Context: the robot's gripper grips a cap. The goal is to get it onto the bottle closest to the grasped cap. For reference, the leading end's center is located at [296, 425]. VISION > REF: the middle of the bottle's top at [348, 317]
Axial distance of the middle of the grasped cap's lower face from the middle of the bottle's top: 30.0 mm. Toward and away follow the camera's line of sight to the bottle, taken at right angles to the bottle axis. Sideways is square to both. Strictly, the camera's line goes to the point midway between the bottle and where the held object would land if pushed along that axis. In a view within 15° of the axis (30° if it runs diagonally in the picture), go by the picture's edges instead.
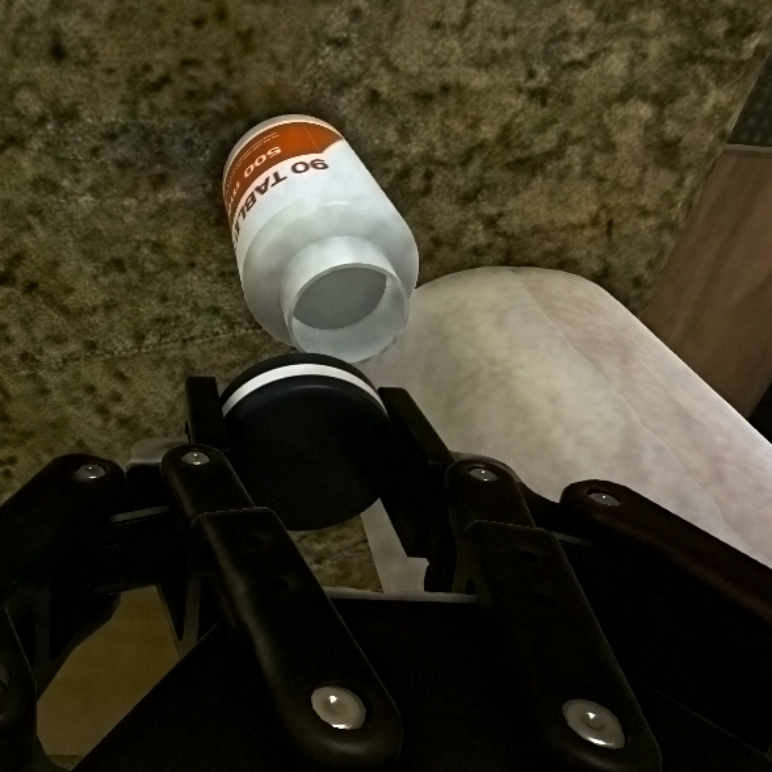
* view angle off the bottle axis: 34°
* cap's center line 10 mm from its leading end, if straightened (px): [304, 454]
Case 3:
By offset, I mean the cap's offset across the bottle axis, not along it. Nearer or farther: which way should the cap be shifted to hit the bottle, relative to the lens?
Nearer
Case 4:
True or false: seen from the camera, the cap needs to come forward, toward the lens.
True
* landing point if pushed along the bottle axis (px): [278, 353]
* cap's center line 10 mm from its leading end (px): [303, 452]
